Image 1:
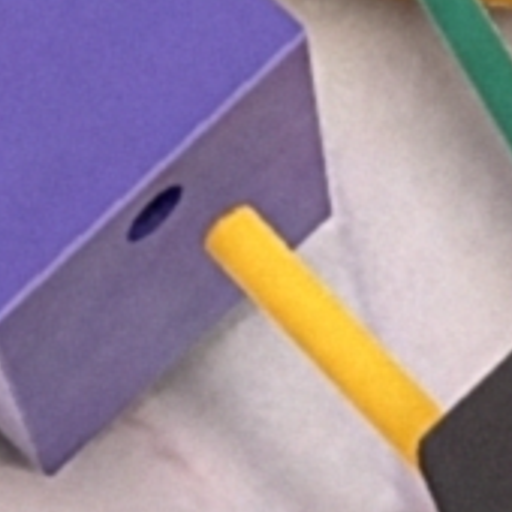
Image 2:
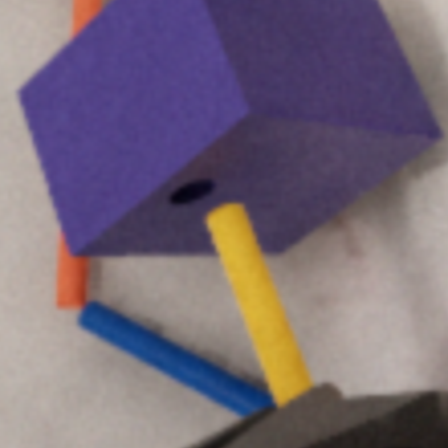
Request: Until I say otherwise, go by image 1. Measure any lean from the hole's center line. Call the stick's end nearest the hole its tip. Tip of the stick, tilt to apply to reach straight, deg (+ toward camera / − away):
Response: -3°
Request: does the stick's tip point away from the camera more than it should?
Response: no
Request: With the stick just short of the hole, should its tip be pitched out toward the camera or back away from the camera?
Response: Back away from the camera
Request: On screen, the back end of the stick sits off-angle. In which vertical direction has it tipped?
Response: Down
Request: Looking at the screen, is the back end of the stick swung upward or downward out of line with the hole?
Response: downward
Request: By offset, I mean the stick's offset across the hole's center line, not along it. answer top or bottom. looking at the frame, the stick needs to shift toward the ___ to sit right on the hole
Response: bottom
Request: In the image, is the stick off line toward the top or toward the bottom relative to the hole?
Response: Toward the top
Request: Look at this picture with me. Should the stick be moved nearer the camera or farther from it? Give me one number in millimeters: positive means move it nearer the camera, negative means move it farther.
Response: +0.9 mm
